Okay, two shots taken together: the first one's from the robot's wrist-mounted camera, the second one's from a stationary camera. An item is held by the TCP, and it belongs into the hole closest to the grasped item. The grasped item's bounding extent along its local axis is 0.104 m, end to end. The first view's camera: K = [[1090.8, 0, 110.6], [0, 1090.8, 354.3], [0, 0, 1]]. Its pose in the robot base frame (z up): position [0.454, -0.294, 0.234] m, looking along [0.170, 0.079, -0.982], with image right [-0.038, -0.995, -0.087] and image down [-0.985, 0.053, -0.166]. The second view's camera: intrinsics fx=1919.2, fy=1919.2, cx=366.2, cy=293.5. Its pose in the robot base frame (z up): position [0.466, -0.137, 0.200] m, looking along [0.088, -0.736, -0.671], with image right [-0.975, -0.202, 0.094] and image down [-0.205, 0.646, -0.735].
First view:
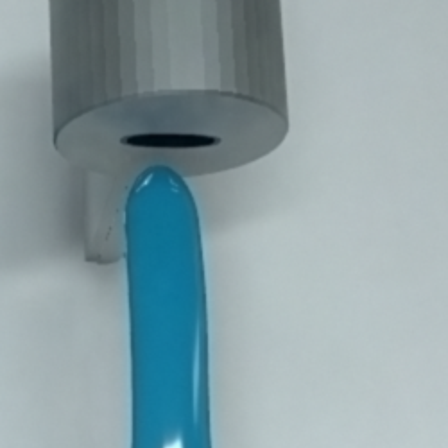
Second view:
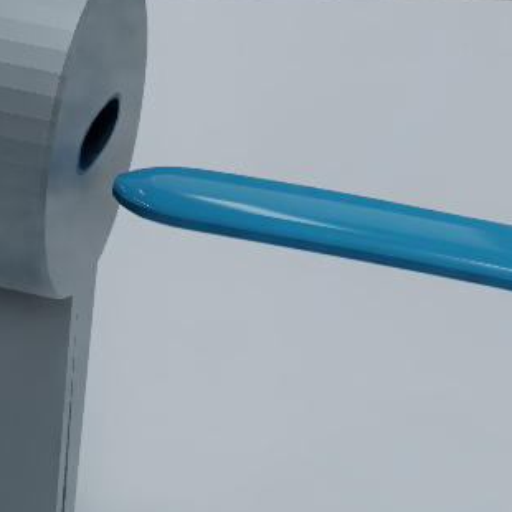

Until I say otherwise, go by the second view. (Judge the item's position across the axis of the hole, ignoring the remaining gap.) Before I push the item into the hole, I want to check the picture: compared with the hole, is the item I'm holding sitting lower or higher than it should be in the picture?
lower
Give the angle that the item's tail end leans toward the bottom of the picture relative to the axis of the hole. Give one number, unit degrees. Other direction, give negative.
-1
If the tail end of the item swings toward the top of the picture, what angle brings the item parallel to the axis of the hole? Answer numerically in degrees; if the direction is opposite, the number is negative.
-1
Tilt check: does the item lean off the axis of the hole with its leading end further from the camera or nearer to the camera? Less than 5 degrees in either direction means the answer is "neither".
neither
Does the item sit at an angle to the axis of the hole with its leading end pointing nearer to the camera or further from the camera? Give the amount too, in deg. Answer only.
Further, 1 degree
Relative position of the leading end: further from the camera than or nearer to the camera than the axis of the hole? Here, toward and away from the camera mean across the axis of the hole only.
Further
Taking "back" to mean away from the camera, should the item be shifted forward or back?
forward
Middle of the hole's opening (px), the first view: (170, 140)
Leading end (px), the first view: (158, 167)
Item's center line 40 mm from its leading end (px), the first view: (170, 418)
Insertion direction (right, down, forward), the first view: [-0.04, -0.98, 0.17]
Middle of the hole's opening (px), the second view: (99, 133)
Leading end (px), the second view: (116, 184)
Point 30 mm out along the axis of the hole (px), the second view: (376, 190)
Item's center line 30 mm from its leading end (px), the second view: (392, 235)
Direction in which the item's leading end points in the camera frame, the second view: [-0.98, -0.18, 0.11]
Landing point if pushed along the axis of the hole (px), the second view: (93, 179)
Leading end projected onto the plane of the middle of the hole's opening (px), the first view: (158, 152)
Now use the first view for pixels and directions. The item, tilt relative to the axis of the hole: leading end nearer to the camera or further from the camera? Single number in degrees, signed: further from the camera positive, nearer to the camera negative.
2
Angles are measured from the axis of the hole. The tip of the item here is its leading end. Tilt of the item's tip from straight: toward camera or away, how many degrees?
Away, 2°
